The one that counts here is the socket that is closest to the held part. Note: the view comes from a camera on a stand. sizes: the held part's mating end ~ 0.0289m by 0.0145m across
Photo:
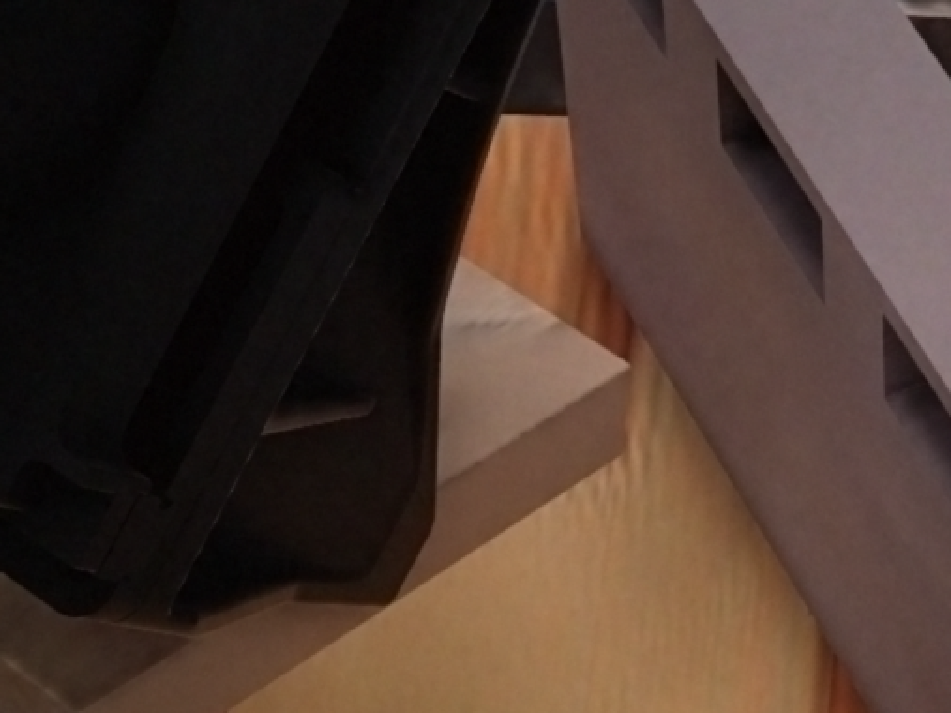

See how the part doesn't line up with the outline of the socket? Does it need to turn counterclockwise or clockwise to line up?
clockwise
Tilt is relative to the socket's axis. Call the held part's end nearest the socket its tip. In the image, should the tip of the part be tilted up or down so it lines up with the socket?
down
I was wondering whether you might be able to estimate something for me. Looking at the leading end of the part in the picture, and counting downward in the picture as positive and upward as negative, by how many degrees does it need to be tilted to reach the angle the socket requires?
+8.5°
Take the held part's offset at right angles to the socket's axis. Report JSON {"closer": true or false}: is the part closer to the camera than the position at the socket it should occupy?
{"closer": true}
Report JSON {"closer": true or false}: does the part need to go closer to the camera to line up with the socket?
{"closer": false}
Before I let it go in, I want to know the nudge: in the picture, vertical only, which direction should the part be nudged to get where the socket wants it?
Up
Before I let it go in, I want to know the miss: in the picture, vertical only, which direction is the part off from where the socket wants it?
Down
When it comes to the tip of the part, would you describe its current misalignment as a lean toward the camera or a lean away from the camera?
Away
